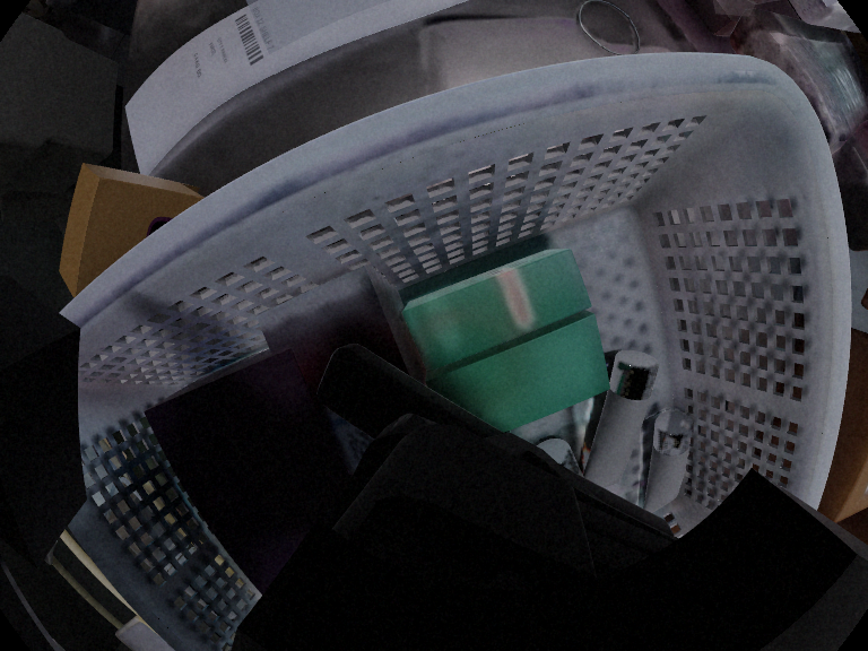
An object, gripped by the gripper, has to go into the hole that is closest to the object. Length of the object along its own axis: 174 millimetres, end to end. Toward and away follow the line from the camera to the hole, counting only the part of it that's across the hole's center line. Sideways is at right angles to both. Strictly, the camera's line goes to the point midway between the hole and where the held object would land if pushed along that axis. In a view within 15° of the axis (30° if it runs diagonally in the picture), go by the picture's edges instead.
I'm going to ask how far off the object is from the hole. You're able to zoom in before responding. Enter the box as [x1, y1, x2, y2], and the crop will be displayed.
[0, 50, 450, 500]
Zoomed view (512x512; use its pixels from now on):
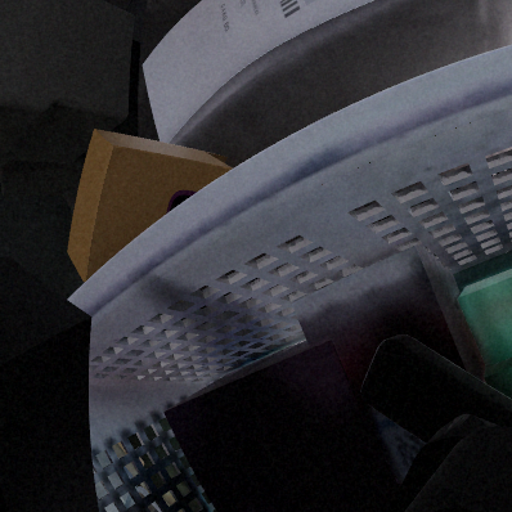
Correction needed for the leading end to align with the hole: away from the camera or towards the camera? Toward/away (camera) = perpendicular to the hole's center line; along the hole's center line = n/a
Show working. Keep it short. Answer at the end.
Leading end at (376, 363), hole at (182, 221)
Gap along the axis ≈ 118.8 mm
Pushed straight in, it lands at (180, 215)
Its miss has a component of 5.2 px towards the camera
Scale that way ≈ 1.64 px/mm
Offset = 5.2 / 1.64 = 3.2 mm
Answer: away
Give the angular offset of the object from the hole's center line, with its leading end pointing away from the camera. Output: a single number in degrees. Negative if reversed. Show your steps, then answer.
If it were straight, the object would be seen about 71° from end-on
It's seen about 71° from end-on
Its tail end leans 71 - 71 = 0°
Answer: 0
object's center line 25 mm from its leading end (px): (444, 407)
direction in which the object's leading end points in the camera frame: [-0.86, -0.49, 0.16]
